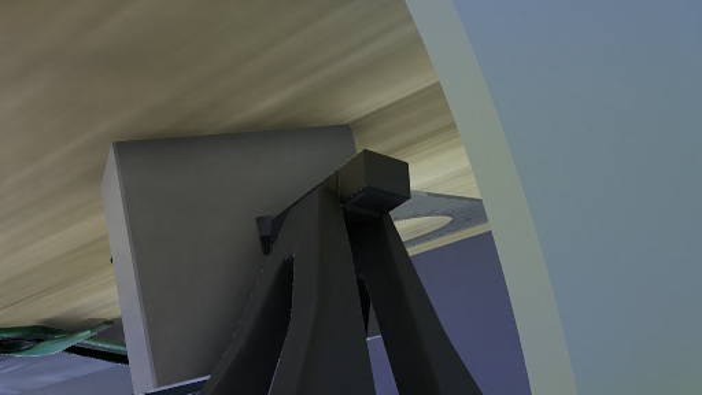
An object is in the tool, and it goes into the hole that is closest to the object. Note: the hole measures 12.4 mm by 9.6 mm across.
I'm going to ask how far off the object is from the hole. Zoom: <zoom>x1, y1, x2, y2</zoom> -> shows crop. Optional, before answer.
<zoom>220, 130, 400, 310</zoom>
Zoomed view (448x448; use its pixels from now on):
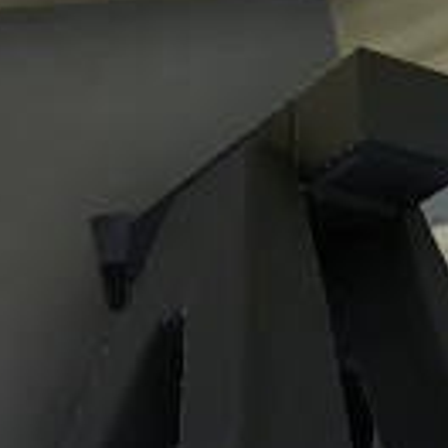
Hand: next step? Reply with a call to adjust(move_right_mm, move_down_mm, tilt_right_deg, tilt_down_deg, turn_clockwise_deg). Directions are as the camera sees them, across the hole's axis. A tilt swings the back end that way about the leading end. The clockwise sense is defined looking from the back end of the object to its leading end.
adjust(-0.5, -3.0, -11, 8, -17)
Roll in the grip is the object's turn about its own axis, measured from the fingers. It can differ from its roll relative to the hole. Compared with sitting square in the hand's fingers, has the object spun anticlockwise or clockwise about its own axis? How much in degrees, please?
Anticlockwise, 6°
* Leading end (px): (176, 275)
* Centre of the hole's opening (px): (158, 255)
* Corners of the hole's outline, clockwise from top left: (88, 216), (205, 200), (226, 293), (108, 312)
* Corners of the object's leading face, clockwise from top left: (125, 222), (226, 247), (226, 327), (123, 305)
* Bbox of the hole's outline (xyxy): [88, 200, 226, 312]
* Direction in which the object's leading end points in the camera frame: [-0.56, 0.39, 0.73]
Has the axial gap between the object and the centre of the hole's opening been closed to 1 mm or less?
No
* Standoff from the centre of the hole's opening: 4 mm
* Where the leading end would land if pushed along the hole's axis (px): (162, 286)
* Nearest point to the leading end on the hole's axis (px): (171, 244)
